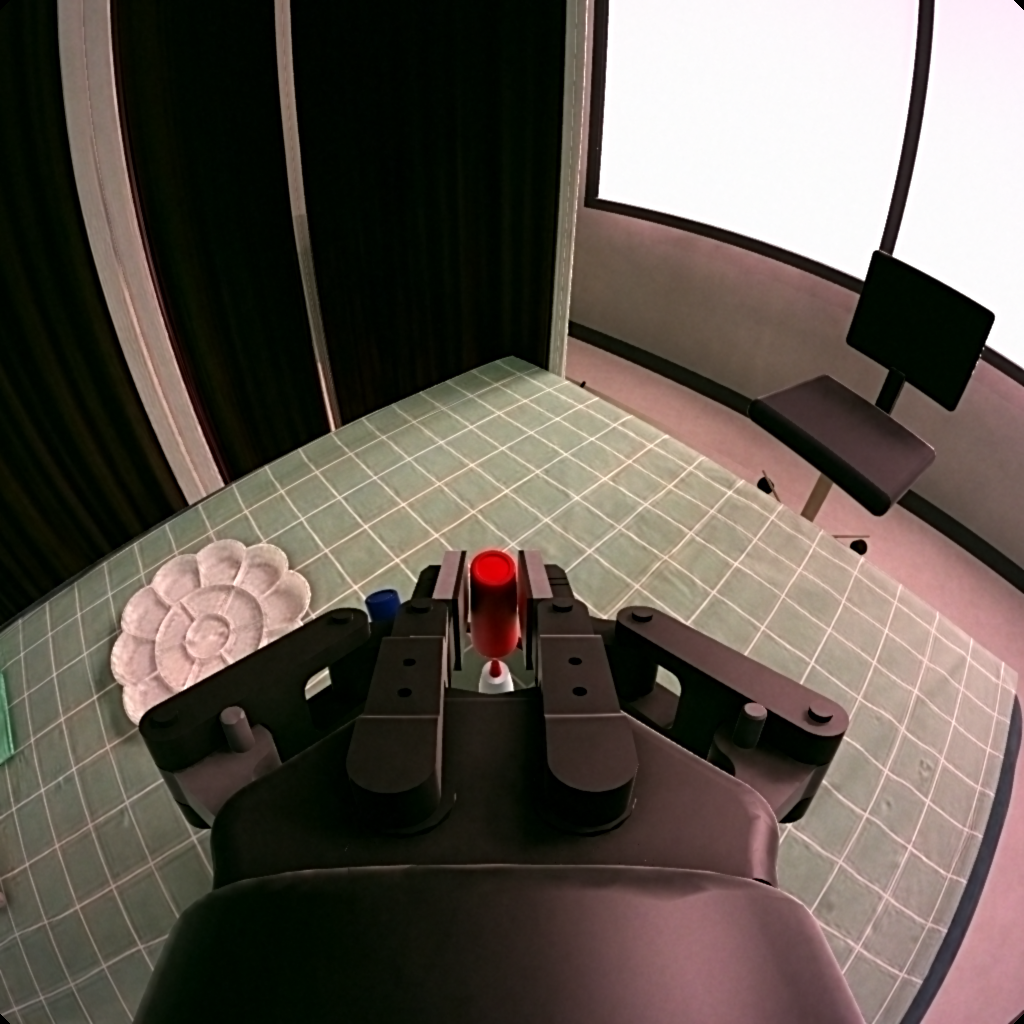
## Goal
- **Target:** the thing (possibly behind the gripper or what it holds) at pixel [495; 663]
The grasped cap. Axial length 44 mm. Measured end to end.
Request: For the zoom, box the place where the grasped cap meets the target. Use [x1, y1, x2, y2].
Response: [440, 590, 540, 690]
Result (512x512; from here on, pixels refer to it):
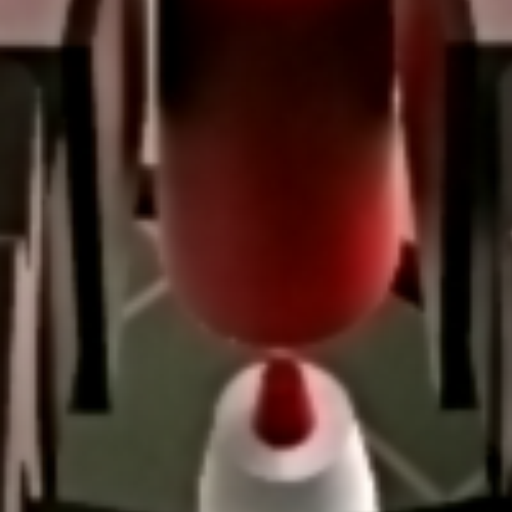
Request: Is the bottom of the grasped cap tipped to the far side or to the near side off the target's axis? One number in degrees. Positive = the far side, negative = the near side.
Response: 4
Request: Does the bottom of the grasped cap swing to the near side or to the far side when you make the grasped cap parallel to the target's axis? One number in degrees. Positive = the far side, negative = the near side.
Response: -4
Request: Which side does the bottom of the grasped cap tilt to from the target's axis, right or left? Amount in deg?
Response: 0°
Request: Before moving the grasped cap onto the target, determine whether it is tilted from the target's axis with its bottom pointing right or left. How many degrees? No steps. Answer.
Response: 0°
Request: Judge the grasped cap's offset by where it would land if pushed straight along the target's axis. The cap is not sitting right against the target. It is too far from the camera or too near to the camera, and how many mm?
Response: Too far from the camera, by 8 mm.
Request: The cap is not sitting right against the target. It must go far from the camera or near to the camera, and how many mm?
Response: Near to the camera, by 8 mm.
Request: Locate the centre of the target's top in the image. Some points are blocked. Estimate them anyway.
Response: (282, 375)
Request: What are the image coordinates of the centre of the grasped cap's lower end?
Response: (278, 240)
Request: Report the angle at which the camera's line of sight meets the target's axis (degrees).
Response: 28
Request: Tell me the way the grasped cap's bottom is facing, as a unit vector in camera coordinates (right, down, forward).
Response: [-0.02, 0.66, 0.75]
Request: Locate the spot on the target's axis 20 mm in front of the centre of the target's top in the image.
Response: (277, 230)
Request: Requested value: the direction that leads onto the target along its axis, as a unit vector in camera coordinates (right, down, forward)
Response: [-0.01, 0.71, 0.70]
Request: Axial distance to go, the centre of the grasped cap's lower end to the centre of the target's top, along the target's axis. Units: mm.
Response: 5 mm
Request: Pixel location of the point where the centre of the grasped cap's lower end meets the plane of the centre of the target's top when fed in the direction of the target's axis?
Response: (280, 276)
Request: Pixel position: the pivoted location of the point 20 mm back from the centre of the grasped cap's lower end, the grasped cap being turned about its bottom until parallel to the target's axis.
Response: (273, 81)
